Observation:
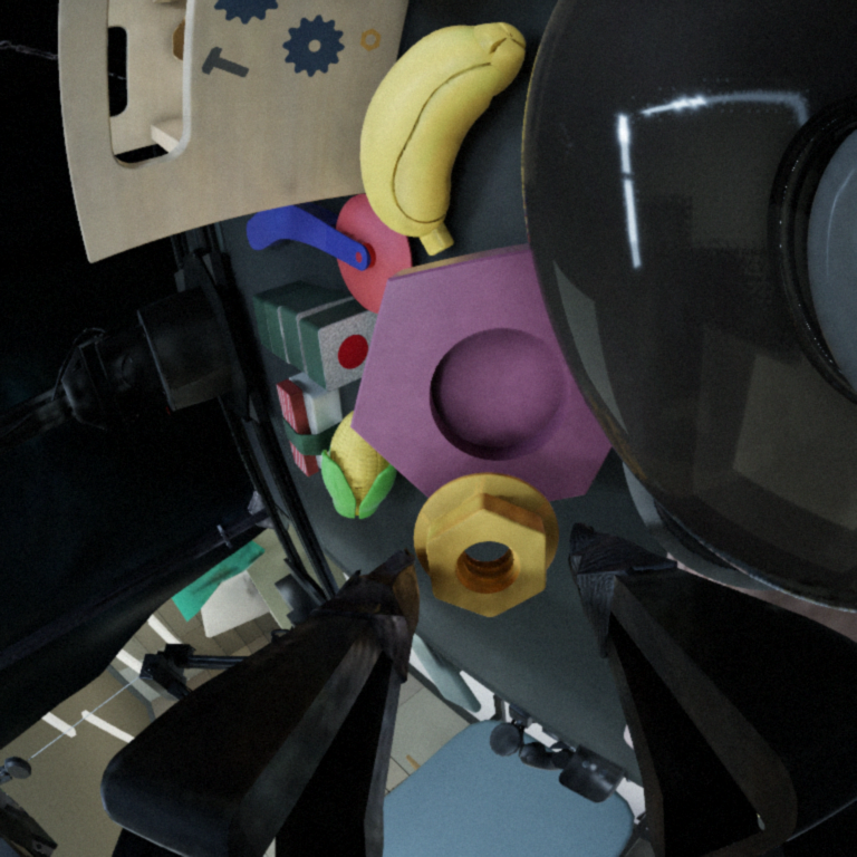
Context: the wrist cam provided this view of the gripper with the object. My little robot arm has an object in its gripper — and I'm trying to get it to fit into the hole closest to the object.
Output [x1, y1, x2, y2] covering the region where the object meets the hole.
[350, 180, 770, 600]
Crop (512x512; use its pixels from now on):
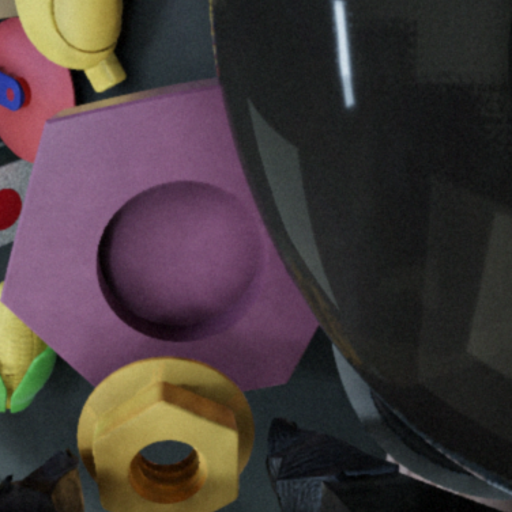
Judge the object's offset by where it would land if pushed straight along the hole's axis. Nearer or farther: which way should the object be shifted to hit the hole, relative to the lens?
Nearer
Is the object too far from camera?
Yes
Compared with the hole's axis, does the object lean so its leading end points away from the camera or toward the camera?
away
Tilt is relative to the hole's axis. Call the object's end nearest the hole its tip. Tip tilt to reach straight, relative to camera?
11° toward the camera.
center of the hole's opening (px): x=183, y=266
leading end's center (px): x=166, y=436
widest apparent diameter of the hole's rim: 173 px
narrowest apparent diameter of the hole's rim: 160 px
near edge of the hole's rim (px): x=171, y=181
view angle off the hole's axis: 23°
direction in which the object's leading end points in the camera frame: [0.10, -0.27, 0.96]
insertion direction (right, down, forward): [0.06, -0.44, 0.89]
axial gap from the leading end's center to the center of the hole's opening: 22.5 mm
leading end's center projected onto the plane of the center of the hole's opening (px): x=161, y=372
